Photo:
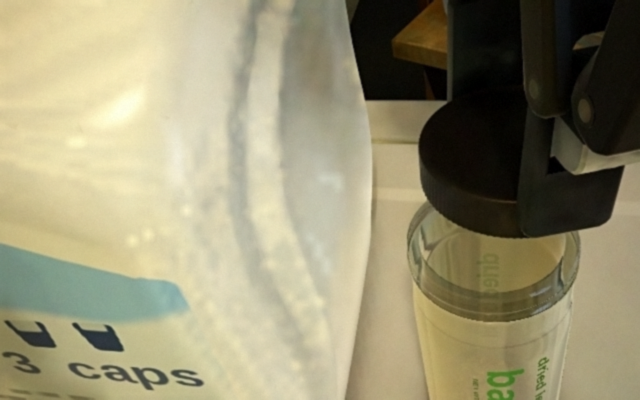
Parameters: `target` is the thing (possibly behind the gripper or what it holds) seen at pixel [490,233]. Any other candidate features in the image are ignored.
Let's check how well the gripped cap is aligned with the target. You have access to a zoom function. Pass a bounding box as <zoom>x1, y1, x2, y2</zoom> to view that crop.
<zoom>320, 50, 640, 370</zoom>
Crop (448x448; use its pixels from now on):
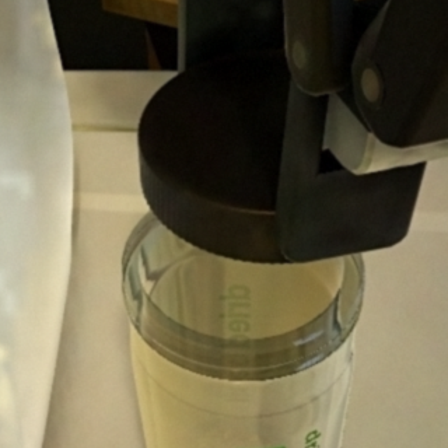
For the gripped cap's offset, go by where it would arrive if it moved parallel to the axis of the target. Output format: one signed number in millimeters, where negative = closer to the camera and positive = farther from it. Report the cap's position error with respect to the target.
19
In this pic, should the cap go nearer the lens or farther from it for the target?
Nearer
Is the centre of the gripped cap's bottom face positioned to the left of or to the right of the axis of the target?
right
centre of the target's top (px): [238, 256]
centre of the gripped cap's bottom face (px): [267, 171]
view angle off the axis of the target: 42°
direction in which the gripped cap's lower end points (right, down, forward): [0.19, 0.71, 0.68]
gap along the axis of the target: 5 mm
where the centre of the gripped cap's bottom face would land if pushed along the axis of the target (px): [267, 187]
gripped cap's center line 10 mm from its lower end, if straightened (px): [268, 133]
